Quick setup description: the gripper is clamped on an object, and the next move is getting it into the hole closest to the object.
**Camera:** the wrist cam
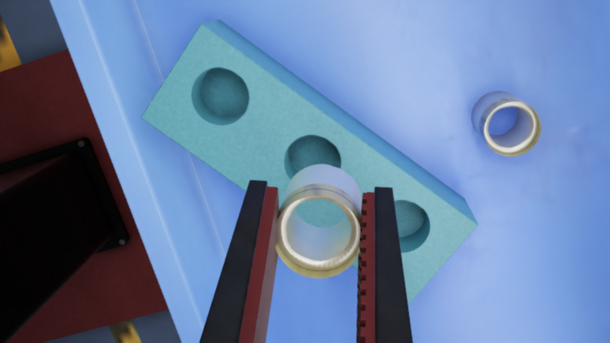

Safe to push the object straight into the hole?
No. Shift the object 7.8 mm to the left and 7.2 mm toward the bottom of the picture. Then slide it straight in.
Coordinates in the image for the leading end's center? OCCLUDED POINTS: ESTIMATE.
[322, 200]
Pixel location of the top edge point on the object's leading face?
[323, 163]
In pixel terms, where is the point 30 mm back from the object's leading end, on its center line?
[317, 238]
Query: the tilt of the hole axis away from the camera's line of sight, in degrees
15°
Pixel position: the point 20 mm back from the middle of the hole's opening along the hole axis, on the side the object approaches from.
[309, 176]
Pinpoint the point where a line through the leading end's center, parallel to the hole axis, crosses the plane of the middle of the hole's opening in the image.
[331, 146]
